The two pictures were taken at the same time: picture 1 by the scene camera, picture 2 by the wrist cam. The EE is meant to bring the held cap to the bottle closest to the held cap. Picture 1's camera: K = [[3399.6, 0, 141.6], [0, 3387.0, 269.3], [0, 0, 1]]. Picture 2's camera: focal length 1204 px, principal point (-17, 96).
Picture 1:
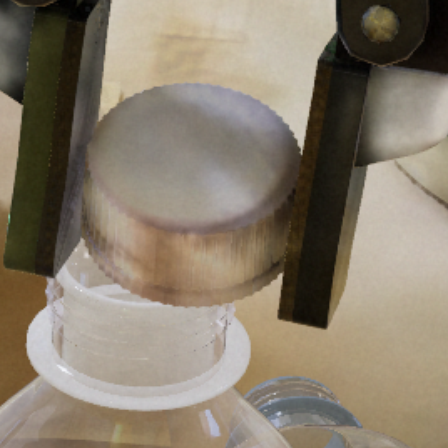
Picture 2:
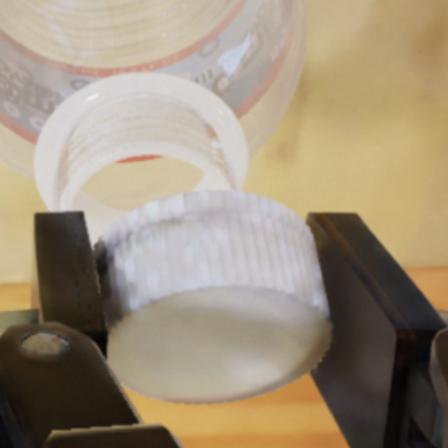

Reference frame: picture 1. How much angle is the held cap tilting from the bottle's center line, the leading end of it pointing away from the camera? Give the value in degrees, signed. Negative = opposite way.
16
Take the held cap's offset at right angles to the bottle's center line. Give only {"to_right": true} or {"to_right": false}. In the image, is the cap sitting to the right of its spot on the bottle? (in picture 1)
{"to_right": true}
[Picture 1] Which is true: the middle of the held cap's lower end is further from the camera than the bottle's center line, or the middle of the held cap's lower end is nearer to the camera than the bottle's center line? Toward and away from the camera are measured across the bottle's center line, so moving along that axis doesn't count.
Nearer
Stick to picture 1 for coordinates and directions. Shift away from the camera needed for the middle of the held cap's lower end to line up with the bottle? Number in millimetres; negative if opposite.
2
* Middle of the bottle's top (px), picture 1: (142, 261)
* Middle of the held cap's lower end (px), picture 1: (189, 228)
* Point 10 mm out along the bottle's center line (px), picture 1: (145, 200)
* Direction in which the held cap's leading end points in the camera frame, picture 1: [-0.03, 0.66, 0.75]
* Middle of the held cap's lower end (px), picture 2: (200, 257)
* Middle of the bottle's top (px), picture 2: (147, 220)
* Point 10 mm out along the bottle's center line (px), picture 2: (153, 264)
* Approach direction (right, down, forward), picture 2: [0.04, -0.51, 0.86]
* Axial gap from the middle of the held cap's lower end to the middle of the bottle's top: 7 mm
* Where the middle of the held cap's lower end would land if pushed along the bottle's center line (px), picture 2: (194, 226)
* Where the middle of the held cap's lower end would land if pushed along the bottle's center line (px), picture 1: (187, 270)
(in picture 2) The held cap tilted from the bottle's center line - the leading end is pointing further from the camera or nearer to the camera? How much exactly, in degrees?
16° nearer
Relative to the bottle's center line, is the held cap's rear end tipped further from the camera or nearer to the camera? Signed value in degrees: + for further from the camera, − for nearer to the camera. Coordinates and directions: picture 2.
16
